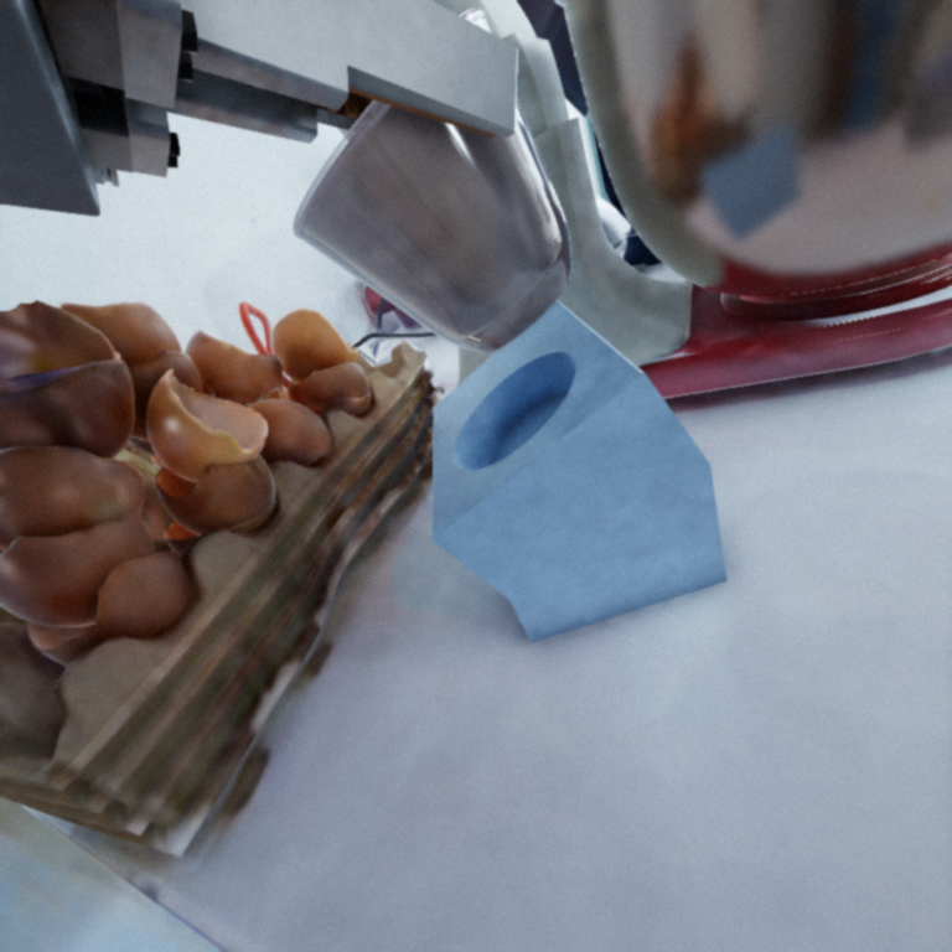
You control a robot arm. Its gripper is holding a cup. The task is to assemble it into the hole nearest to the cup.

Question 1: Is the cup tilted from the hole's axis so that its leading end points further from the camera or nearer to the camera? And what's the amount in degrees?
0°
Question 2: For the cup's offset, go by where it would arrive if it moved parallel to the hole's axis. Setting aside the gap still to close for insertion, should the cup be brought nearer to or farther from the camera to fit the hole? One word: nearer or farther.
nearer
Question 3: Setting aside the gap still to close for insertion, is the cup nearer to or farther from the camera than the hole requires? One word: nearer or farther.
farther
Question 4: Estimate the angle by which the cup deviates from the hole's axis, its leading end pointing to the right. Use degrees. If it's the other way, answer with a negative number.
0
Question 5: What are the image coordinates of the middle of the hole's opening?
[510, 409]
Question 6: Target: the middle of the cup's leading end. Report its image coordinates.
[523, 310]
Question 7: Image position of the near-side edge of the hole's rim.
[528, 439]
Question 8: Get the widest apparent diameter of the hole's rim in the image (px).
158 px
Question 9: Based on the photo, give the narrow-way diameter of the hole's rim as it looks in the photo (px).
61 px
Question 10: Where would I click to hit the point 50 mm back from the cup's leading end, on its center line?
[414, 174]
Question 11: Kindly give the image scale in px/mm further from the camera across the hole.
1.1
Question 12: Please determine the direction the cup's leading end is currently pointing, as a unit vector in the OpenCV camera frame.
[0.66, 0.62, 0.43]
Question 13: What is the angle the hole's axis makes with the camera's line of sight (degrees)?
67°
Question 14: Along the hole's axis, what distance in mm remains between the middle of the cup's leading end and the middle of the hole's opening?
22.2 mm
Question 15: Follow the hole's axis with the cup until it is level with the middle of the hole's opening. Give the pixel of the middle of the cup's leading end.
[562, 359]
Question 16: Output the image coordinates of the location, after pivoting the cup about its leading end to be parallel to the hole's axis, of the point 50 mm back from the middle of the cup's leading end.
[413, 175]
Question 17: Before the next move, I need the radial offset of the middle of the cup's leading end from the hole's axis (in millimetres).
25.1 mm
